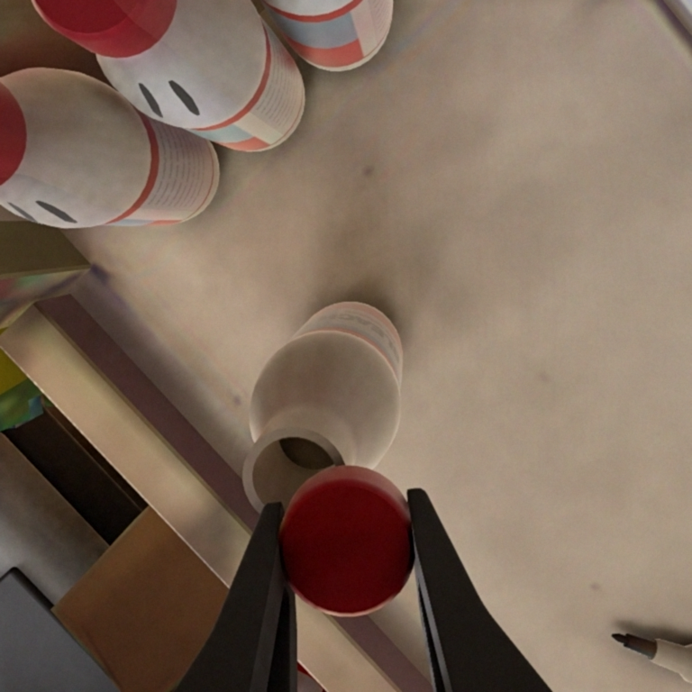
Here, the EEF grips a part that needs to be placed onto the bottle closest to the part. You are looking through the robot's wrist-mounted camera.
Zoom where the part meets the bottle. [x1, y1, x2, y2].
[150, 322, 520, 692]
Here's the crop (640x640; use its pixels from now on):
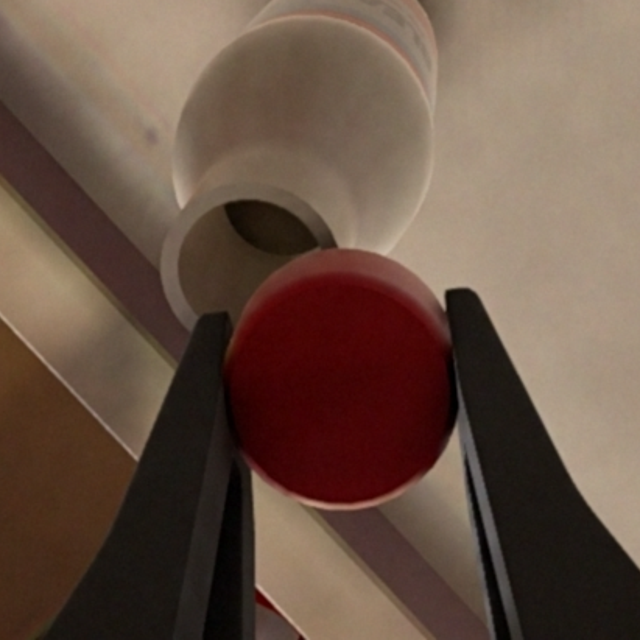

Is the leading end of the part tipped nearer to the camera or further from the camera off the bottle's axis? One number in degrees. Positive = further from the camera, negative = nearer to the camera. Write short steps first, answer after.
If it were straight, the part would be seen about 24° from end-on
It's seen about 14° from end-on
Its tail end leans 24 - 14 = 10° nearer to the camera, so its leading end points further from the camera
Answer: 10

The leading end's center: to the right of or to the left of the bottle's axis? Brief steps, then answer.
Leading end at (344, 359), bottle at (251, 270)
Gap along the axis ≈ 4.5 mm
Pushed straight on, it lands at (347, 343)
Its miss has a component of 113.3 px to the right
Scale that way ≈ 8.67 px/mm
Offset = 113.3 / 8.67 = 13.1 mm
Answer: Right

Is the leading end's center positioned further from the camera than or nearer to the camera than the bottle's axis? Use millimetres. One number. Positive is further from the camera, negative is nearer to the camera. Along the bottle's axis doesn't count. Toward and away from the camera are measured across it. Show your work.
Leading end at (344, 359), bottle at (251, 270)
Gap along the axis ≈ 4.5 mm
Pushed straight on, it lands at (347, 343)
Its miss has a component of 40.2 px further from the camera
Scale that way ≈ 8.18 px/mm
Offset = 40.2 / 8.18 = 4.9 mm
Answer: 4.9

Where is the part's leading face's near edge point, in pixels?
(377, 252)

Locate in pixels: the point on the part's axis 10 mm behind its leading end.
(341, 382)

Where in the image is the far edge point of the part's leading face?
(311, 466)

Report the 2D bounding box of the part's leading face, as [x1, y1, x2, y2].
[232, 247, 456, 470]

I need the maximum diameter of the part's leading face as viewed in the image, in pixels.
226

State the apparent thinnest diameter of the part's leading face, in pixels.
221

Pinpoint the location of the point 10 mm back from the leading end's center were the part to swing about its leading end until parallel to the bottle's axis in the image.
(336, 398)
